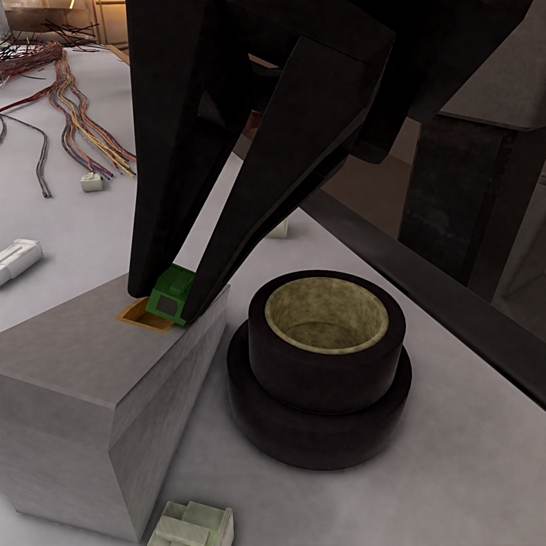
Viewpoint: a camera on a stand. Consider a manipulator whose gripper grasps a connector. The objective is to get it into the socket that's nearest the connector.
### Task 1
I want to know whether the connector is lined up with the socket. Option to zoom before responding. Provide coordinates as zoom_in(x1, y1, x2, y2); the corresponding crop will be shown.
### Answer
zoom_in(60, 210, 220, 370)
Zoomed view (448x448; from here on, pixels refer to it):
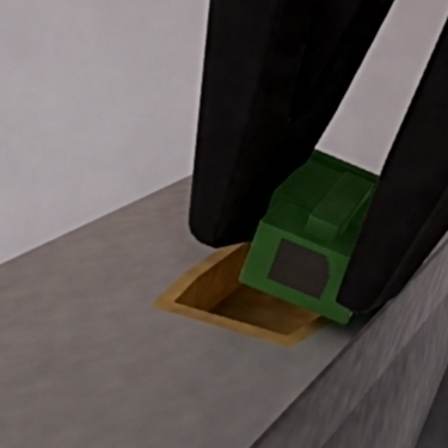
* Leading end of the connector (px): (317, 269)
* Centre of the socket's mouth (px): (273, 284)
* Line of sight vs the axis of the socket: 67°
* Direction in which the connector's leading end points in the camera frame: [-0.40, 0.87, 0.30]
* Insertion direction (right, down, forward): [-0.24, 0.94, 0.26]
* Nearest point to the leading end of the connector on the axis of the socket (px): (277, 265)
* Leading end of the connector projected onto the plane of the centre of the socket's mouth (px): (314, 288)
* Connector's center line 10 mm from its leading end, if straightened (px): (333, 187)
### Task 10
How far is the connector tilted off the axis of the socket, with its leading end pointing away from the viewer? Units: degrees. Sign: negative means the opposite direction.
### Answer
5
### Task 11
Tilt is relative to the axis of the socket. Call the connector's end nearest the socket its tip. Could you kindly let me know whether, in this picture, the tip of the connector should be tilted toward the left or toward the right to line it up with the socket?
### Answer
The tip should be tilted toward the right.
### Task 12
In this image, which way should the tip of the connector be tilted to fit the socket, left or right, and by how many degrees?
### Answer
Right, 9 degrees
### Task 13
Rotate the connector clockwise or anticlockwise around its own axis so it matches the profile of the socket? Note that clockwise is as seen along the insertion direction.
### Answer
Clockwise
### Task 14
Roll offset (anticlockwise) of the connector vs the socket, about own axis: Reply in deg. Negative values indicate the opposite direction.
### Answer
7
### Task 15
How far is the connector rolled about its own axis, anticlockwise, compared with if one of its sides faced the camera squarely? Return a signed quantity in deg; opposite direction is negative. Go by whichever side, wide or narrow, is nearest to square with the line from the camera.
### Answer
-7
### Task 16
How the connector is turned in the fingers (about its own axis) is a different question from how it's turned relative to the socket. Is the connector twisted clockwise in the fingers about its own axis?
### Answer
No
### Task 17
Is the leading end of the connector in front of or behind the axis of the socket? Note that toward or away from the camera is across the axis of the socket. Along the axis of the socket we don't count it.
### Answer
Behind
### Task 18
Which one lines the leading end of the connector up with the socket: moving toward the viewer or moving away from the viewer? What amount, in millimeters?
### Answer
0.7 mm toward
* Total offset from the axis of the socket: 4.5 mm
